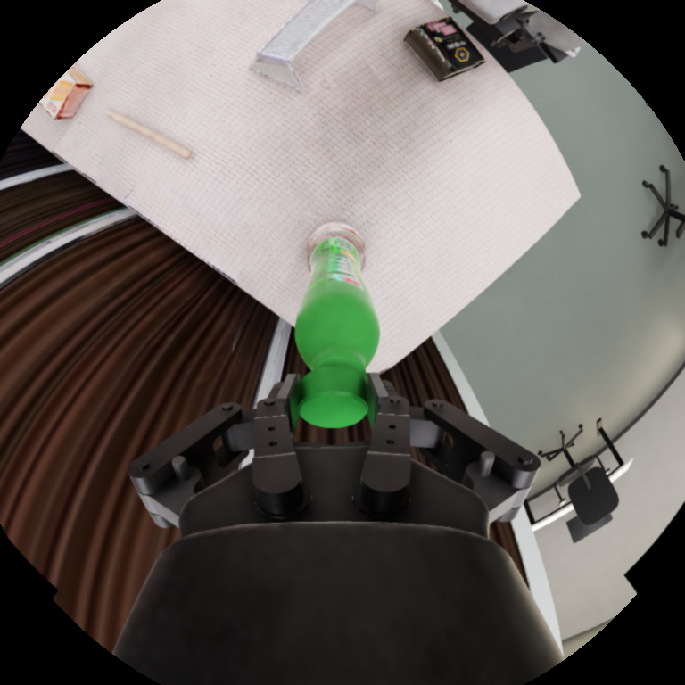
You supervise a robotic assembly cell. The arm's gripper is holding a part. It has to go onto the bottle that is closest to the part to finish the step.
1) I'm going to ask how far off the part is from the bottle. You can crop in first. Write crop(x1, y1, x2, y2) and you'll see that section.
crop(290, 320, 410, 440)
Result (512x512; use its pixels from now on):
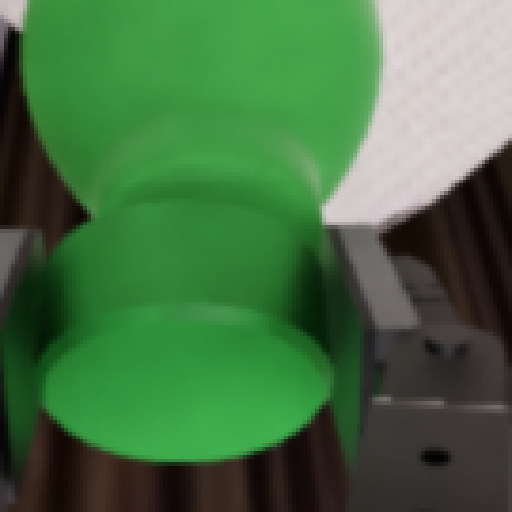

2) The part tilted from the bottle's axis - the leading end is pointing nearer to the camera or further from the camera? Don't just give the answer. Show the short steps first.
Leading end at [182, 291]
10 mm back along its center line: [183, 351]
If it were straight, that would be at [183, 343]
The difference has a component of 8.2 px further from the camera
At about 4.97 px/mm, that's 8.2 / 4.97 = 1.6 mm
Its back end leans asin(1.6 / 10) = 9° that way, so its leading end points nearer to the camera
So: nearer

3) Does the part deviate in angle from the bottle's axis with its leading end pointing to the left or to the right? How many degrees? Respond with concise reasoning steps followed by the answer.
Leading end at [182, 291]
10 mm back along its center line: [183, 351]
If it were straight, that would be at [183, 343]
The difference has a component of 0.1 px to the left
At about 7.37 px/mm, that's 0.1 / 7.37 = 0.0 mm
Its back end leans asin(0.0 / 10) = 0° that way
So: 0 degrees

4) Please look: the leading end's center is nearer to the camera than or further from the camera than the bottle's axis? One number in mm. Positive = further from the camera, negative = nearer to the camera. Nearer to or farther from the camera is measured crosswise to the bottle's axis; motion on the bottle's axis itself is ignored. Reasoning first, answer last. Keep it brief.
Leading end at [182, 291], bottle at [208, 255]
Gap along the axis ≈ 4.5 mm
Pushed straight on, it lands at [182, 269]
Its miss has a component of 13.3 px further from the camera
Scale that way ≈ 5.07 px/mm
Offset = 13.3 / 5.07 = 2.6 mm
So: 2.6

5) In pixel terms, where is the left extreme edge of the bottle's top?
[92, 257]

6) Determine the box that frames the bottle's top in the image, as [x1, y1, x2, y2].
[93, 164, 322, 334]

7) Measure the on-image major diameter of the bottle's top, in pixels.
230 px

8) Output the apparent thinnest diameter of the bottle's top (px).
169 px

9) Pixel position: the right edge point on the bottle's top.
[324, 253]

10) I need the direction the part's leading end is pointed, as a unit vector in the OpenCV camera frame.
[-0.03, -0.70, 0.71]
